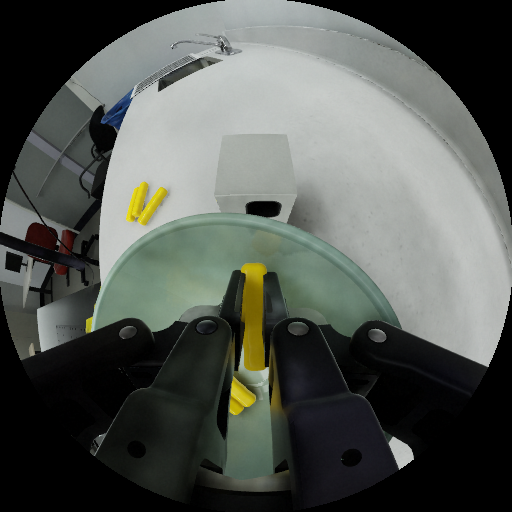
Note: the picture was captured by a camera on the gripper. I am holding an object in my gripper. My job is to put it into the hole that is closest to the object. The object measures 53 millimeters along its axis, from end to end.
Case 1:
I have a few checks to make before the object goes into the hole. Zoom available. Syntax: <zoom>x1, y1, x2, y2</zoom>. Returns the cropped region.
<zoom>100, 140, 340, 380</zoom>
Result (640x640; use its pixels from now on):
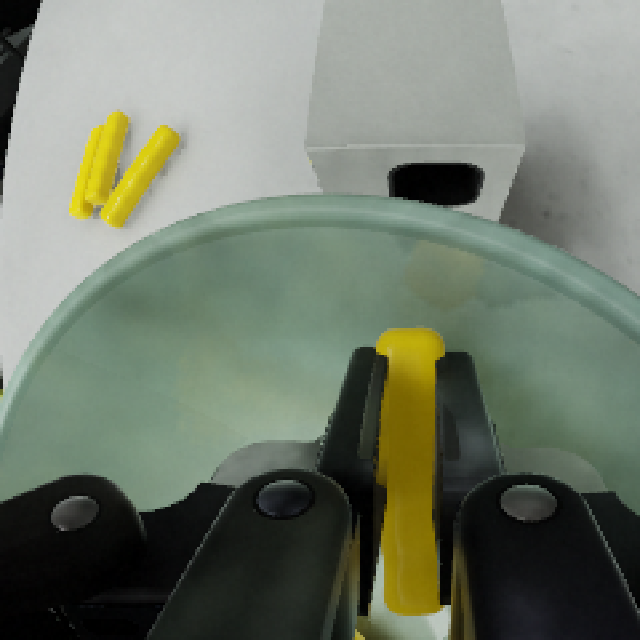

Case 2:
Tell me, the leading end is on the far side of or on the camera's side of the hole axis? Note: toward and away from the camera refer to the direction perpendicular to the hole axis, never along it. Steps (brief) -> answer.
Leading end at [409, 328], hole at [435, 186]
Gap along the axis ≈ 29.8 mm
Pushed straight in, it lands at [408, 173]
Its miss has a component of 13.6 px towards the camera
Scale that way ≈ 2.46 px/mm
Offset = 13.6 / 2.46 = 5.5 mm
Answer: Camera's side

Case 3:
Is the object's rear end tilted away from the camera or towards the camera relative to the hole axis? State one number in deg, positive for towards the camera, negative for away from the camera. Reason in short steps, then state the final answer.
If it were straight, the object would be seen about 79° from end-on
It's seen about 89° from end-on
Its rear end leans 89 - 79 = 10° away from the camera, so its leading end points towards the camera
Answer: -10
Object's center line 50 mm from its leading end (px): [416, 594]
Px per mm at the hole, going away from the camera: 2.3
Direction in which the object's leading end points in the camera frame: [-0.02, -1.00, 0.07]
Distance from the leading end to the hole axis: 7.6 mm
